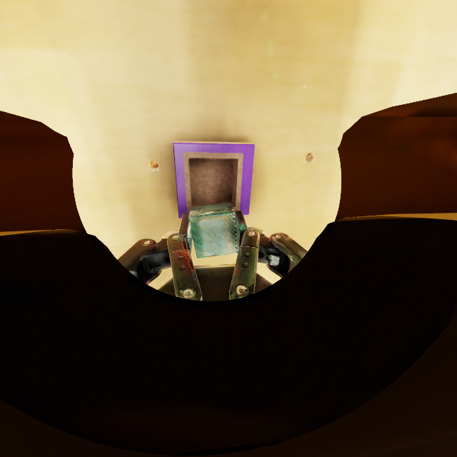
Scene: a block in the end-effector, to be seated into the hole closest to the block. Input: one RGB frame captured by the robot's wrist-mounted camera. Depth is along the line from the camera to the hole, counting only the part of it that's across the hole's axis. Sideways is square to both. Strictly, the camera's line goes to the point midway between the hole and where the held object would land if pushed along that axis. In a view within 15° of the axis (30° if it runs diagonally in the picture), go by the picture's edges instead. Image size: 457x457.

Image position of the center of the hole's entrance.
(213, 184)
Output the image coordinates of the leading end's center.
(213, 224)
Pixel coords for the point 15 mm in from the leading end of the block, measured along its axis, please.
(214, 230)
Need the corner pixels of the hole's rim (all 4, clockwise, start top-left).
(188, 158), (238, 158), (235, 207), (190, 209)
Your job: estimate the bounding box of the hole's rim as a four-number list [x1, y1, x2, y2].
[188, 158, 238, 209]
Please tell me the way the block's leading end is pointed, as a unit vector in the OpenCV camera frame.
[-0.08, -0.42, 0.90]
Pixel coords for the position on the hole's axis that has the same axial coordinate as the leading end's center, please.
(214, 186)
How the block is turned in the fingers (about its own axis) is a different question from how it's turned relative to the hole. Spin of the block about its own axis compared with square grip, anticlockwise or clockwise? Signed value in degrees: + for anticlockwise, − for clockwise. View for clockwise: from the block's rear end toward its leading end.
6
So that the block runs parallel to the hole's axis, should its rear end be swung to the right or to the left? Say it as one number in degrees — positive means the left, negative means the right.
-6
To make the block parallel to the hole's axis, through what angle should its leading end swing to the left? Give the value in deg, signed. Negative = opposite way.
6
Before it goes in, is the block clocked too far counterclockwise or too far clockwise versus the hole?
counterclockwise
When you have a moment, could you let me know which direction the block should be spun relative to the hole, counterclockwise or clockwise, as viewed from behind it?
Clockwise
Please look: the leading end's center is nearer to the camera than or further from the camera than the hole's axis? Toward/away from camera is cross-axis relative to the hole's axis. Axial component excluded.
Further
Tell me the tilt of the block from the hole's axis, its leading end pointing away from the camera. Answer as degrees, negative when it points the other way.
4
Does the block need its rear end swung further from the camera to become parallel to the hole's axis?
Yes
